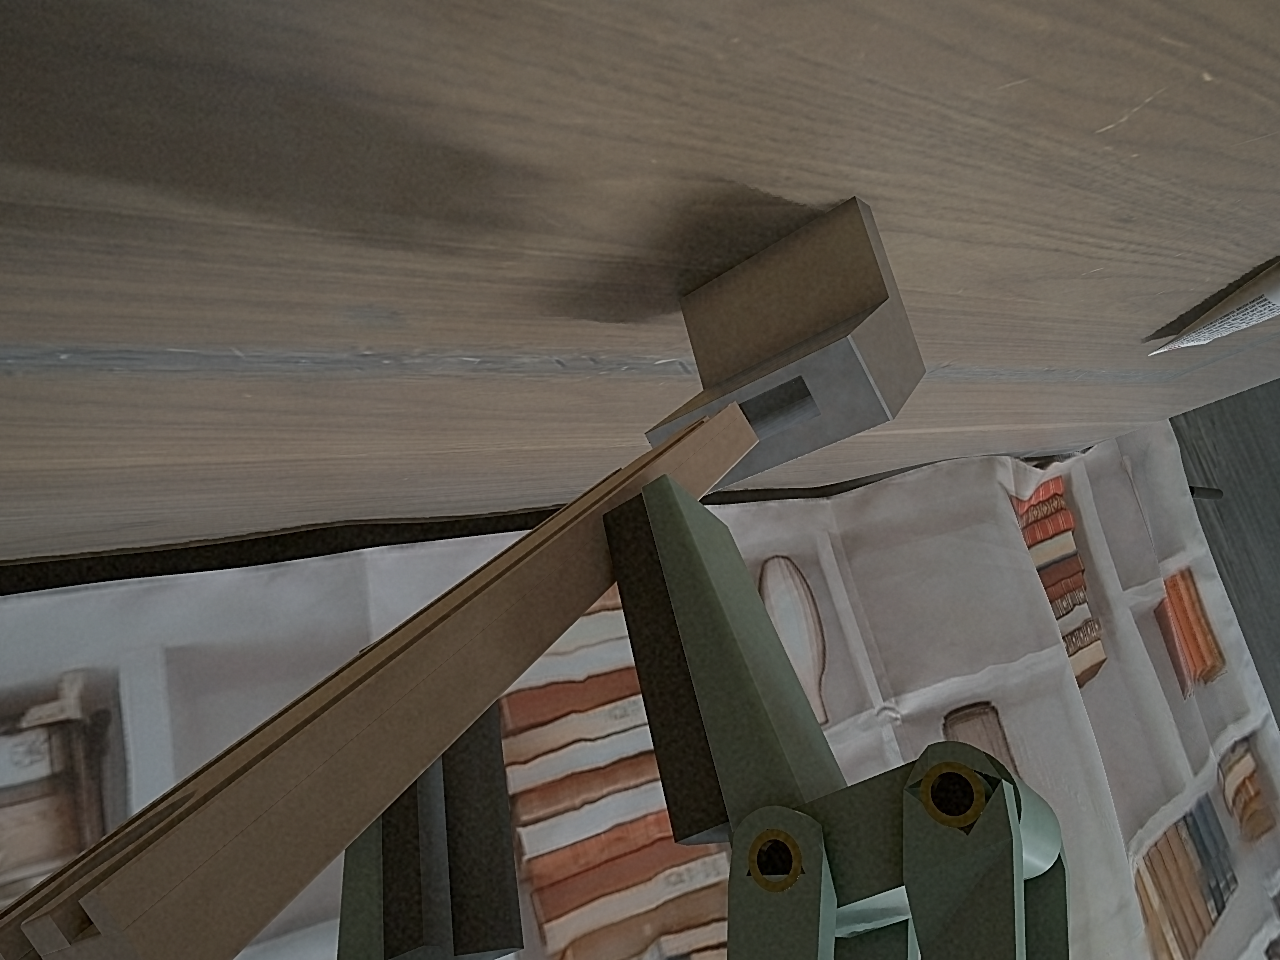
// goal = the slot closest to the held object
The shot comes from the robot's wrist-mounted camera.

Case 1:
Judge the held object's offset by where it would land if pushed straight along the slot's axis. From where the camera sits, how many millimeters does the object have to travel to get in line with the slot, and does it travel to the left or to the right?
4 mm, to the right
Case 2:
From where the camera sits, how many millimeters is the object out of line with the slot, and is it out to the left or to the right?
4 mm, to the left
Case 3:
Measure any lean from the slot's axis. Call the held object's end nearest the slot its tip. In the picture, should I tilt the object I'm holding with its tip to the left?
No
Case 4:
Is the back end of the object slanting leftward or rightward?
It slants rightward.
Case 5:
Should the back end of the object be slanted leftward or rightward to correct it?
It should be slanted leftward.
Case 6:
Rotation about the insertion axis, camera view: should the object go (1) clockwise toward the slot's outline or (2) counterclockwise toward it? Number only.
1
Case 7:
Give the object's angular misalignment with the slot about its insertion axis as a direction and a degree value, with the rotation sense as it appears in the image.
anticlockwise 4 deg
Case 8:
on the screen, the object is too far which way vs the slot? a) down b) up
b
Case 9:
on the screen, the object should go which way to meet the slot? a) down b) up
a
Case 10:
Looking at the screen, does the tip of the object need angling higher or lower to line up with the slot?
Higher
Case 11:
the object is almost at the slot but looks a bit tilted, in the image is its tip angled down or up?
its tip is angled down.
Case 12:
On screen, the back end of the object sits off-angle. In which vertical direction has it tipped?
Up
